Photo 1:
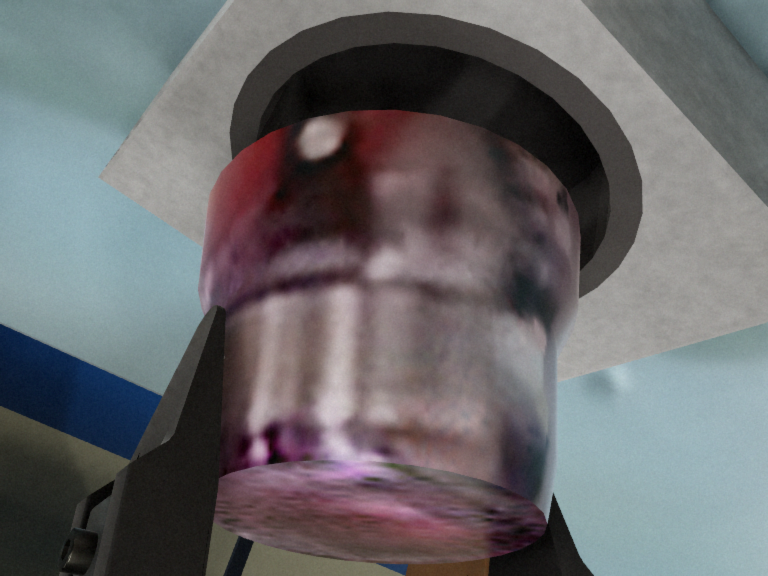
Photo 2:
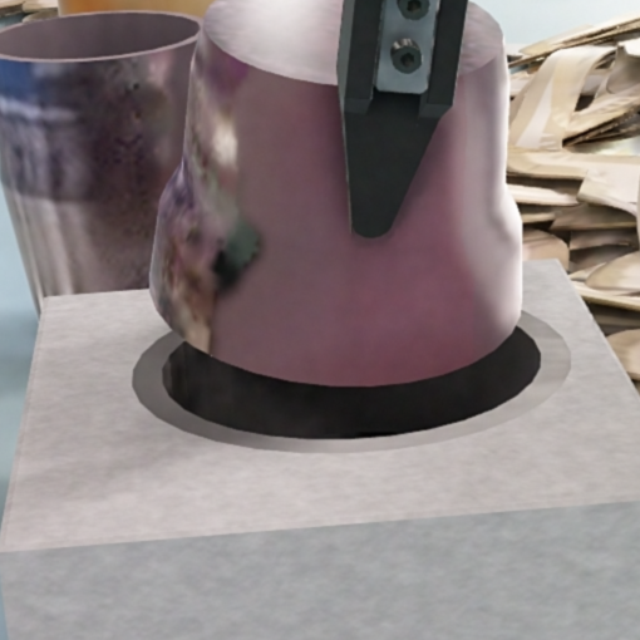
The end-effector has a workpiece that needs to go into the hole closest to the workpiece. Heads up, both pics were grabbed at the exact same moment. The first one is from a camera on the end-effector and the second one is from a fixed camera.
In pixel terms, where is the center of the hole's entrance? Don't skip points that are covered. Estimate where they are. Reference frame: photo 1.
(424, 200)

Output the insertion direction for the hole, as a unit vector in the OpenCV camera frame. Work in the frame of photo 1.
[0.26, -0.78, 0.57]

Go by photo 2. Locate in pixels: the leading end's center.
(335, 285)

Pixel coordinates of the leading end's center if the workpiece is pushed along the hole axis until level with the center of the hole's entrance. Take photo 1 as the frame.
(409, 196)

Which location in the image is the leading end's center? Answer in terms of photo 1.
(391, 249)

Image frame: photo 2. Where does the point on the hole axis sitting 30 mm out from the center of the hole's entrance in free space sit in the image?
(344, 233)

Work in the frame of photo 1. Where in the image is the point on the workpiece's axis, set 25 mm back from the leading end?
(384, 346)

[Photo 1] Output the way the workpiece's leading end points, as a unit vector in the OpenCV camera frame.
[0.06, -0.83, 0.56]

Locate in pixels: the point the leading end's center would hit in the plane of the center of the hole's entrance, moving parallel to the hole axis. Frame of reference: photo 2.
(339, 357)

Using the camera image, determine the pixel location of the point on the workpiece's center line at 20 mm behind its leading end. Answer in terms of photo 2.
(341, 205)

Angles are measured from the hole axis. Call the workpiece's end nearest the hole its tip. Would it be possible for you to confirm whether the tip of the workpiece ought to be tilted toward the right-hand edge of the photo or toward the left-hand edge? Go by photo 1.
It ought to be tilted toward the right-hand edge.

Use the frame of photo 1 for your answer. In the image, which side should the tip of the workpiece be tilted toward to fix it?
Right

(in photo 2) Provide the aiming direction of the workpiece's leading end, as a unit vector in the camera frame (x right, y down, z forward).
[-0.05, 0.83, 0.55]

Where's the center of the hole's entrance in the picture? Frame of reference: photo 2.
(350, 361)

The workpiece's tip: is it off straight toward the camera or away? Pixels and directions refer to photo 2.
Away, by 10°.
